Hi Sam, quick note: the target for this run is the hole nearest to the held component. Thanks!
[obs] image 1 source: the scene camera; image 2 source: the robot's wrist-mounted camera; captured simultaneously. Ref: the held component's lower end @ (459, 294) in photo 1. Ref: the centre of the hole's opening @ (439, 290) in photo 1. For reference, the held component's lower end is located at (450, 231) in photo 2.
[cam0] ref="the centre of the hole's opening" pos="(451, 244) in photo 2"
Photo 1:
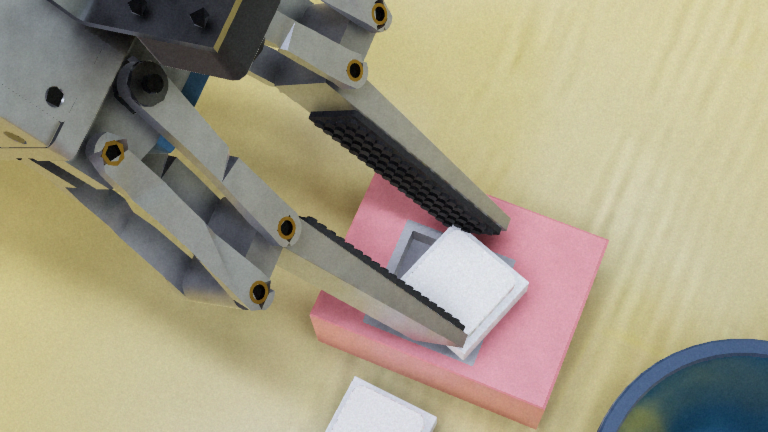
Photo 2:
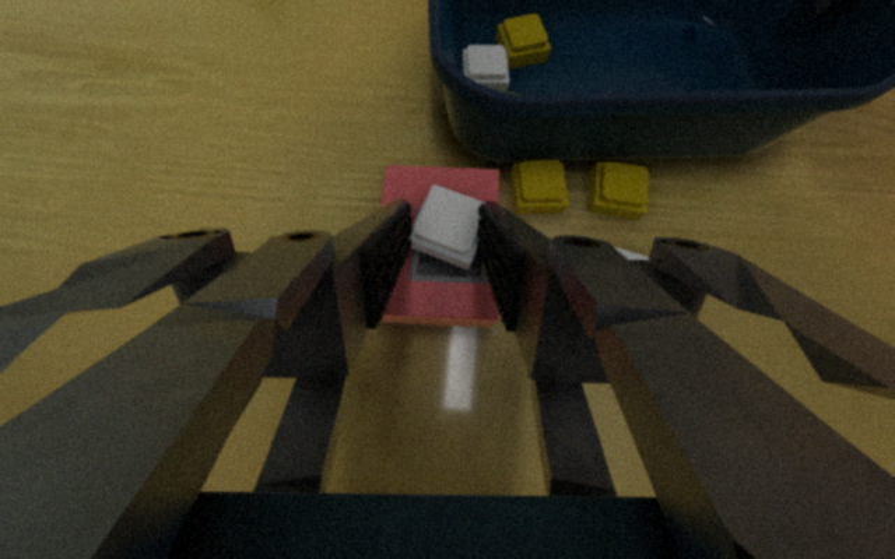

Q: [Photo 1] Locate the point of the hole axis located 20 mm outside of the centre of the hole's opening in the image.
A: (440, 271)
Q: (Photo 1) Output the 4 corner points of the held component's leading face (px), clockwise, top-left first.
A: (454, 230), (527, 290), (463, 361), (391, 297)
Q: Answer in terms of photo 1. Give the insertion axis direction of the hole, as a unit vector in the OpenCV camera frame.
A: [0.04, 0.36, 0.93]
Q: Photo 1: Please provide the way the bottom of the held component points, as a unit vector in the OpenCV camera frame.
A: [0.04, 0.34, 0.94]
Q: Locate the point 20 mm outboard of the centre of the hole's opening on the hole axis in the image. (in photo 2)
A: (451, 226)
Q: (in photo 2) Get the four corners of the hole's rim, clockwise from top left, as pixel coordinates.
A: (421, 214), (484, 216), (483, 277), (416, 274)
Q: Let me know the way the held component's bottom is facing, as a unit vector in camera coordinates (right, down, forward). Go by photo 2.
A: [0.00, 0.27, 0.96]
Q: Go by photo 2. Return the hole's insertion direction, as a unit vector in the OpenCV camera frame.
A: [0.01, 0.27, 0.96]
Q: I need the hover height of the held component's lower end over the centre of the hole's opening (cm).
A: 0.17 cm
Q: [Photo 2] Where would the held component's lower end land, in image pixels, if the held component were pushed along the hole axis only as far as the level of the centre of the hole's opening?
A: (450, 232)
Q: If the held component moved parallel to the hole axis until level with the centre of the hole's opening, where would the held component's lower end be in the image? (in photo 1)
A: (458, 295)
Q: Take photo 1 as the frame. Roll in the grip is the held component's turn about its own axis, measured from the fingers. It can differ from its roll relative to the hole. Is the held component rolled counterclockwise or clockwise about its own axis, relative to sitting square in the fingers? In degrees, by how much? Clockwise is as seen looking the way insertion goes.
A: clockwise, 22 degrees
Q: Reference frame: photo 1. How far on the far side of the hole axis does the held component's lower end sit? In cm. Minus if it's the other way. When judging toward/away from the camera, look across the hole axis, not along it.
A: -0.13
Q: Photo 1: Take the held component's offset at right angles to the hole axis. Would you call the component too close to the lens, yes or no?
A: Yes
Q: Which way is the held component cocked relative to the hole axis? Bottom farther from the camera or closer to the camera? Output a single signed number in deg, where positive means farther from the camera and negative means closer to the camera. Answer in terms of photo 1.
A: 1
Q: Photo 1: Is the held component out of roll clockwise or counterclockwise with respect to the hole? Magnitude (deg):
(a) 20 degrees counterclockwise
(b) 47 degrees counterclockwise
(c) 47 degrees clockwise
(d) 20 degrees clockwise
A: d
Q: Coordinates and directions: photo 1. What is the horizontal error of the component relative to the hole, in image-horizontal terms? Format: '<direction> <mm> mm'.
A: right 6.4 mm
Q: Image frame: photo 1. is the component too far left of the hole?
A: no
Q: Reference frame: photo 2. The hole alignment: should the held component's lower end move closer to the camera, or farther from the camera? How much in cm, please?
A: closer, 0.65 cm
